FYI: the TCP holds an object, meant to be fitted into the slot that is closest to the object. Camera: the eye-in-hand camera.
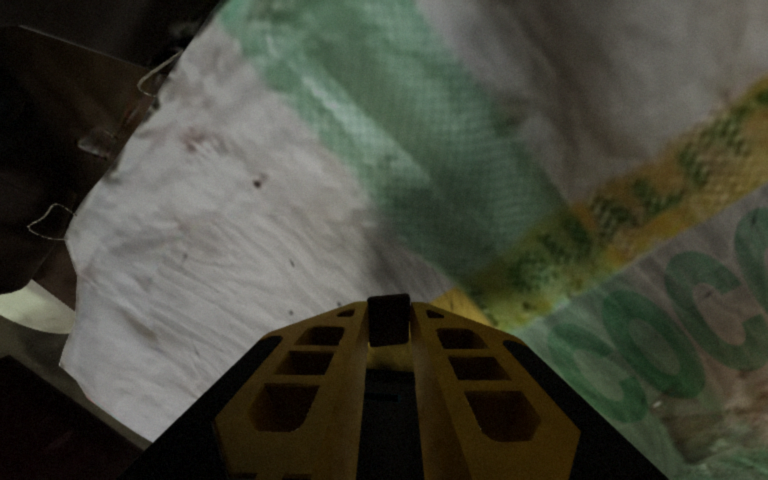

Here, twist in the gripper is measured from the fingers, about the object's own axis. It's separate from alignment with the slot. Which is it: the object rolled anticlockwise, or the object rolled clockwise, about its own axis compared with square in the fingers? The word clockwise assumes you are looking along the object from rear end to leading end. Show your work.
Across its leading end, its midline runs from (369, 346) to (408, 341)
Square in the fingers, that would run from (369, 343) to (408, 344)
So it's rolled about 9° anticlockwise
So: anticlockwise
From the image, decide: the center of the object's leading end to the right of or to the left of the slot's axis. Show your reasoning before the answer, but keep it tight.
Leading end at (388, 343), slot at (379, 397)
Gap along the axis ≈ 31.6 mm
Pushed straight in, it lands at (388, 387)
Its miss has a component of 9.6 px to the right
Scale that way ≈ 2.15 px/mm
Offset = 9.6 / 2.15 = 4.5 mm
So: right
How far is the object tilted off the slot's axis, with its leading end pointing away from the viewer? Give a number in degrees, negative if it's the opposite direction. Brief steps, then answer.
If it were straight, the object would be seen about 37° from end-on
It's seen about 42° from end-on
Its rear end leans 42 - 37 = 5° away from the viewer, so its leading end points toward the viewer
So: -5
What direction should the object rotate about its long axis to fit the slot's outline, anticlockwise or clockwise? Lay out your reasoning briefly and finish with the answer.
Across its leading end, its midline runs from (369, 346) to (408, 341)
Matched to the slot, that would run from (369, 342) to (408, 344)
So it's rolled about 12° anticlockwise
So: clockwise
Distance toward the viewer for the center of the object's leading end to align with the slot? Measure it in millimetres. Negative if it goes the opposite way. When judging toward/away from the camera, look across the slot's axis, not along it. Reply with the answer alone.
4.4
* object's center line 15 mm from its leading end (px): (388, 315)
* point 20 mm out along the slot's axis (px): (378, 371)
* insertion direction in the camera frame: [0.01, 0.86, 0.50]
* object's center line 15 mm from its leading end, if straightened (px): (389, 318)
